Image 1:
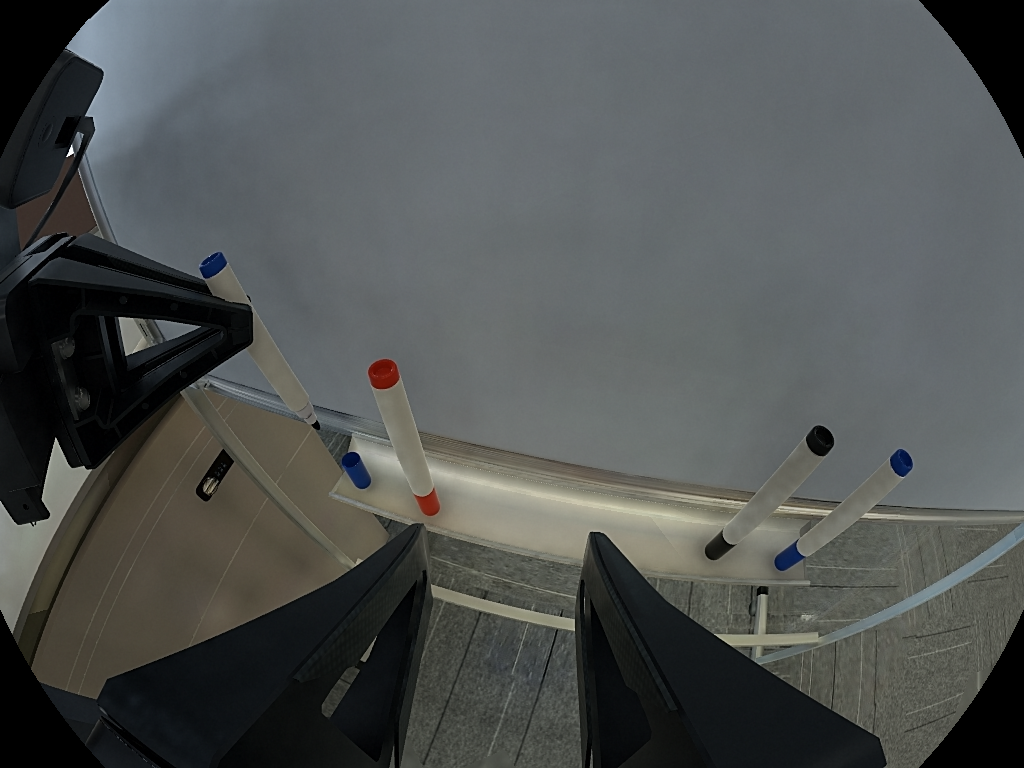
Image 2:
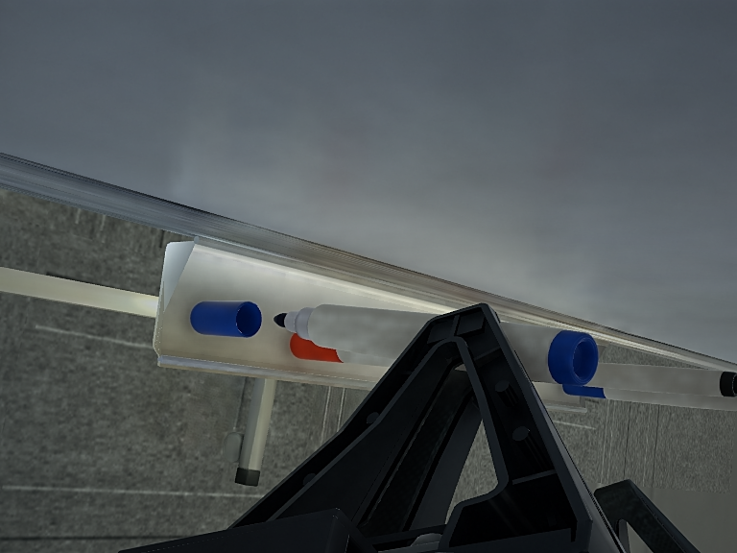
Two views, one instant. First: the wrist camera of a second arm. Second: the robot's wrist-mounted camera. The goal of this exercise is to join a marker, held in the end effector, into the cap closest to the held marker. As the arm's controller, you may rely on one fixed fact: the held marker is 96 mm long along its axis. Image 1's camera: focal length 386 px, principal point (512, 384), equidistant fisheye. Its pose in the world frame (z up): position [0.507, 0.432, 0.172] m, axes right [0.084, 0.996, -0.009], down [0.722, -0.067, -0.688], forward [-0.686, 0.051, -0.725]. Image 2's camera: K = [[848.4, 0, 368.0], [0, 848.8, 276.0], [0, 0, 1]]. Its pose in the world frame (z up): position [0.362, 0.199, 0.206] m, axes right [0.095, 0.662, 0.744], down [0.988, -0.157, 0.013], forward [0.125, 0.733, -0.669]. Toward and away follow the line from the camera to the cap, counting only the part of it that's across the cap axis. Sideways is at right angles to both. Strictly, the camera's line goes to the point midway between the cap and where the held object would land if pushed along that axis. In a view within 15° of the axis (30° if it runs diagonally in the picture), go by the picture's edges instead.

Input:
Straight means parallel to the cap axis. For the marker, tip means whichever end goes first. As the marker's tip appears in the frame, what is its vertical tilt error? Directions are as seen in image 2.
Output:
Tip tilted up

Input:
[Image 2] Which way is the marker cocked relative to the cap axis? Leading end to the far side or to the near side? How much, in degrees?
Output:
5° to the far side

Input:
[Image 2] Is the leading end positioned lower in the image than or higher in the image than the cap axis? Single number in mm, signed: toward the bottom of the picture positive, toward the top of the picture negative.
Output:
-1

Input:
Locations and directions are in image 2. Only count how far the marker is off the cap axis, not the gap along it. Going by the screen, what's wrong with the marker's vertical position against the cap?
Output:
It's high

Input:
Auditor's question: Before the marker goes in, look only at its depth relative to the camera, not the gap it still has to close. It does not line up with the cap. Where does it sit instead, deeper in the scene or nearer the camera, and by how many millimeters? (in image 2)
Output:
Nearer the camera, 10 mm

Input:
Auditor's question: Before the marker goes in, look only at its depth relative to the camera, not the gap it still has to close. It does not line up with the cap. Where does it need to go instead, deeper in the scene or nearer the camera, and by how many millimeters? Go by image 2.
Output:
Deeper in the scene, 10 mm
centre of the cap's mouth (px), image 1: (350, 459)
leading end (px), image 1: (319, 429)
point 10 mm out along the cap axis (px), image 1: (344, 449)
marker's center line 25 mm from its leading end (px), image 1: (294, 395)
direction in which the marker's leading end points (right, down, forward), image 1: [0.11, 0.67, 0.74]
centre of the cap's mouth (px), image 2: (248, 319)
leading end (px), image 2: (275, 319)
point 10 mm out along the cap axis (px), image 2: (271, 321)
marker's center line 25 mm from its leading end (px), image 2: (336, 327)
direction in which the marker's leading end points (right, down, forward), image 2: [-0.68, -0.04, 0.74]
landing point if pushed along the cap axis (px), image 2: (222, 315)
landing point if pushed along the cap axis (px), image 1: (335, 455)
